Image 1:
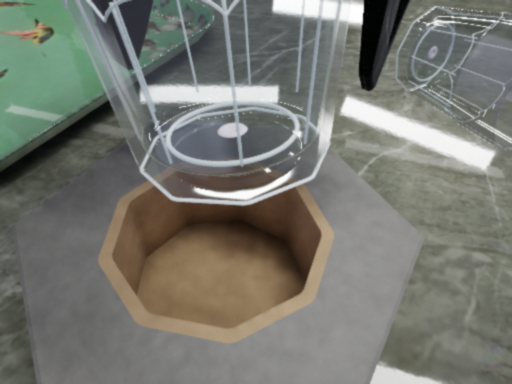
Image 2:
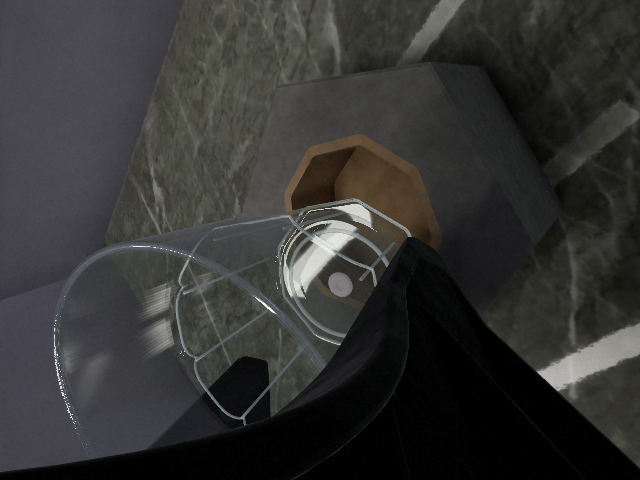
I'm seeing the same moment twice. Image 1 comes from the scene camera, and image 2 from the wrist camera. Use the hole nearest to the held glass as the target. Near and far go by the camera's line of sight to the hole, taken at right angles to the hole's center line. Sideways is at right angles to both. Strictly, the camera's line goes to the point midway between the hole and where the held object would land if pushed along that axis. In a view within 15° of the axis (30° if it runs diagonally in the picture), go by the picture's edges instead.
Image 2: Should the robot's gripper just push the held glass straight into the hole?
No. Swing the held glass's tail end 5.1° up in the image and 10.2° farther from the camera, pivoting on its leading end. Shift the held glass 17.0 mm up in the image and 3.6 mm farther from the camera. Then guide it straight in.
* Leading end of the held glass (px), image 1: [235, 150]
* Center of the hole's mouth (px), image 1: [218, 230]
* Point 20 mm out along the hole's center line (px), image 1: [215, 191]
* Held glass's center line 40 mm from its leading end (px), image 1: [219, 27]
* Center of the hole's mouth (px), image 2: [352, 228]
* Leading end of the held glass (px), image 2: [348, 277]
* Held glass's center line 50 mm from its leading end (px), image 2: [283, 338]
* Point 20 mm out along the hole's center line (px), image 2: [325, 240]
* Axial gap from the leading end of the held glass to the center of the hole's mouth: 22.9 mm
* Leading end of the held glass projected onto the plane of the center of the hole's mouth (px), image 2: [377, 259]
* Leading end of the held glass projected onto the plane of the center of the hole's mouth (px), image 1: [236, 197]
